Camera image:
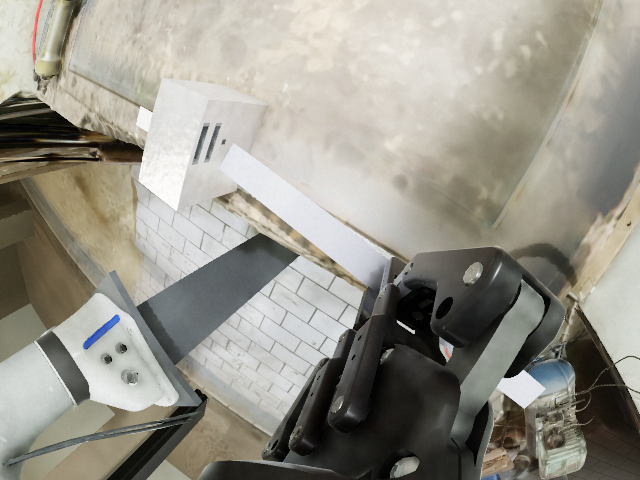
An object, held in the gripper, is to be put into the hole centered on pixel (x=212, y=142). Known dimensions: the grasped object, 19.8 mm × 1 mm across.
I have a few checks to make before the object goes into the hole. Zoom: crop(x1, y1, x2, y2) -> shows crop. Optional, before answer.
crop(160, 90, 300, 230)
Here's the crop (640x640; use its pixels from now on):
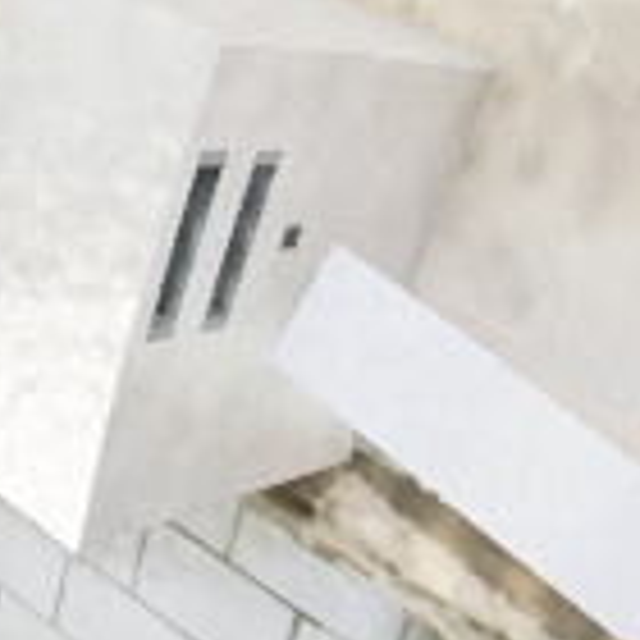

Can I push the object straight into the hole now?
Not yet. Swing the object's rear end 6° up in the image, pivoting on its leading end. Twist it 12° counterclockwise, as seen from its rear end. Shift the object 3 mm up in the image and 10 mm toward the camera. Then push it straight in.

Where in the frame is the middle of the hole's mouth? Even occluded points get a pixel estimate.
(240, 242)

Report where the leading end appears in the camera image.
(303, 302)

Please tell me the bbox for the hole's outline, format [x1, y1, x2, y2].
[205, 163, 277, 319]

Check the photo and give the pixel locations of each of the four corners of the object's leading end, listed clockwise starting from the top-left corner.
(335, 243), (339, 244), (273, 359), (269, 359)

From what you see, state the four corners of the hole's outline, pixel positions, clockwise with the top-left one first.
(254, 164), (277, 163), (227, 315), (205, 319)

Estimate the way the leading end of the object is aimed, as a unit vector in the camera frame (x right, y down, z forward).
[-0.78, -0.61, 0.15]

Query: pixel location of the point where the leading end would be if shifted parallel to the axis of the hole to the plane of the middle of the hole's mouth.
(264, 279)
